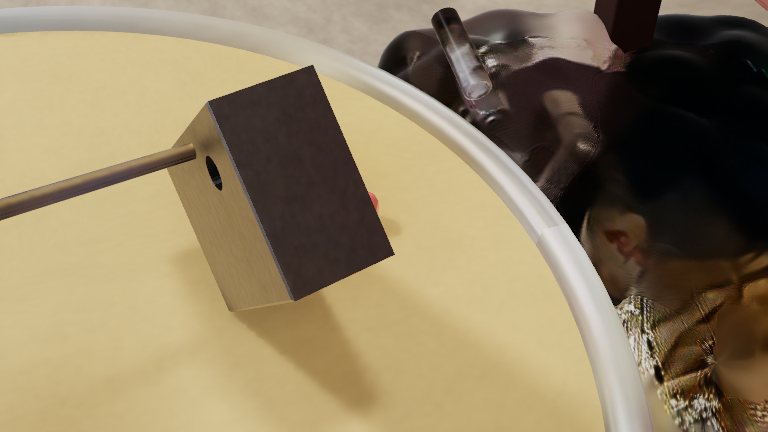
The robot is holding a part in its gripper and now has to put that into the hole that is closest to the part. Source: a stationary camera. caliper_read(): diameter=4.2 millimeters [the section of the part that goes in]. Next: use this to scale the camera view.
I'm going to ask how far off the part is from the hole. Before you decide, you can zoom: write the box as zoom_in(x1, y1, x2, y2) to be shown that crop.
zoom_in(40, 60, 240, 260)
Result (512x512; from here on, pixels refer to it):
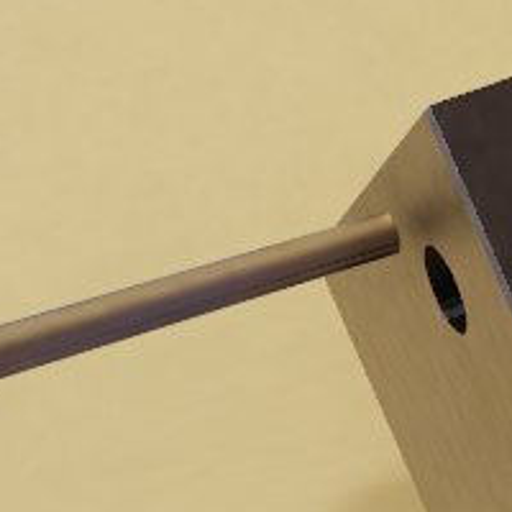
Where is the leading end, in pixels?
(391, 232)
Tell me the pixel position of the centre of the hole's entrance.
(445, 289)
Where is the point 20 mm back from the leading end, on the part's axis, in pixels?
(178, 297)
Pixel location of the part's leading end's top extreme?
(384, 211)
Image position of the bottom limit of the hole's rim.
(463, 334)
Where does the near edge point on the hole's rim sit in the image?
(457, 286)
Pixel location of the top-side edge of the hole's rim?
(427, 245)
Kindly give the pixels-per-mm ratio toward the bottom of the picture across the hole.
11.1
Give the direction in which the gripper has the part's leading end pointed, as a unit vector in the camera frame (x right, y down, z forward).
[0.83, -0.32, 0.46]
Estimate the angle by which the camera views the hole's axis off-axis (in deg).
75°
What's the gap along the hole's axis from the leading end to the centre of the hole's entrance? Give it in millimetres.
1.5 mm
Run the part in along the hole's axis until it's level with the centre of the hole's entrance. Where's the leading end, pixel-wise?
(406, 226)
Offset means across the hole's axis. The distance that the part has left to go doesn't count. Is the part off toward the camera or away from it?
away
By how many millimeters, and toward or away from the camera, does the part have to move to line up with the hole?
4.3 mm toward the camera.
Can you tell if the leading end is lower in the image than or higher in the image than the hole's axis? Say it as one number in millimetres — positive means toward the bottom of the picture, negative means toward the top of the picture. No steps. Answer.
-6.6
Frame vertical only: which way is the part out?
Toward the top
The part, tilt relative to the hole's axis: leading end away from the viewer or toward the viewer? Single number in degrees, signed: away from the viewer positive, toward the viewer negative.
3
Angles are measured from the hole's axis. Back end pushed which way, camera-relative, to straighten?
Away from the camera.
